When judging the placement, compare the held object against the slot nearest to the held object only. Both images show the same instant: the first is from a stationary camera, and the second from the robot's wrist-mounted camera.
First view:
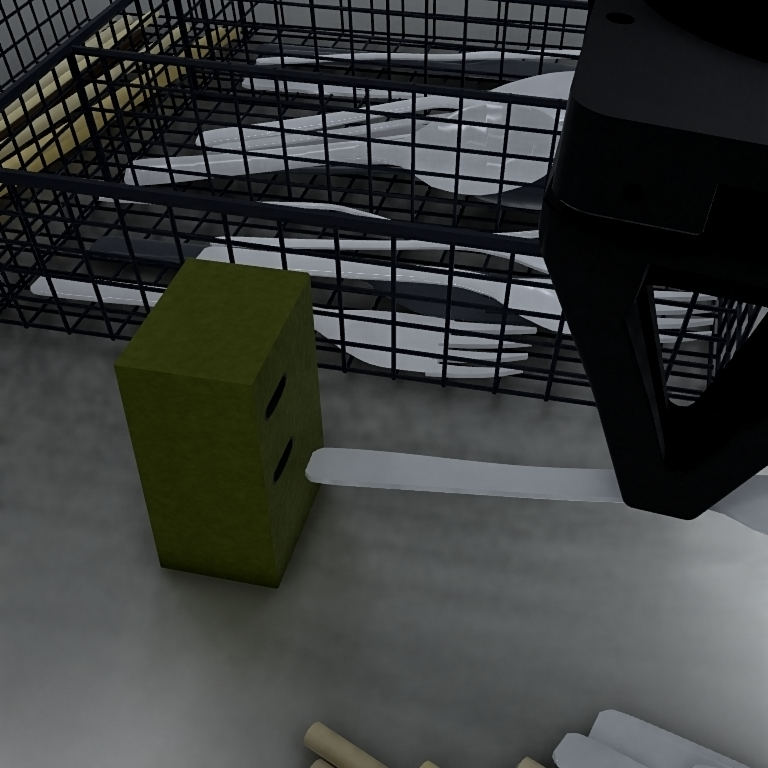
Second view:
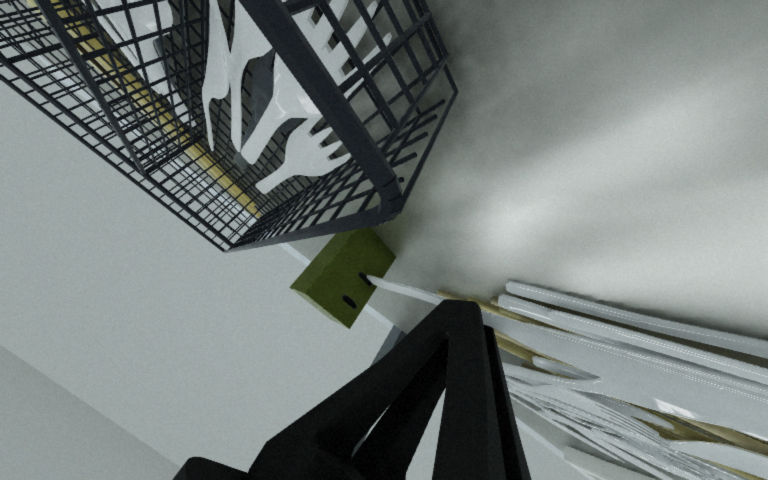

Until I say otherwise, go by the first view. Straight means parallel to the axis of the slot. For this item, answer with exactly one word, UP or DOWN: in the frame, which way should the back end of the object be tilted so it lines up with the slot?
DOWN
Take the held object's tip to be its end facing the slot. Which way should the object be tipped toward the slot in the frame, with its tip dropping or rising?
rising
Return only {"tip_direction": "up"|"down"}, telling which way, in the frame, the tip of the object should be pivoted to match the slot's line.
{"tip_direction": "up"}
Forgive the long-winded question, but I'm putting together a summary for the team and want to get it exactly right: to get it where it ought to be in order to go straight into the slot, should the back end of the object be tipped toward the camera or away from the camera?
Away
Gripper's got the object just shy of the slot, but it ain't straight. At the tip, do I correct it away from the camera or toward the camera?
Toward
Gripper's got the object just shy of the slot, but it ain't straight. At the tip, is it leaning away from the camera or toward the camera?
Away
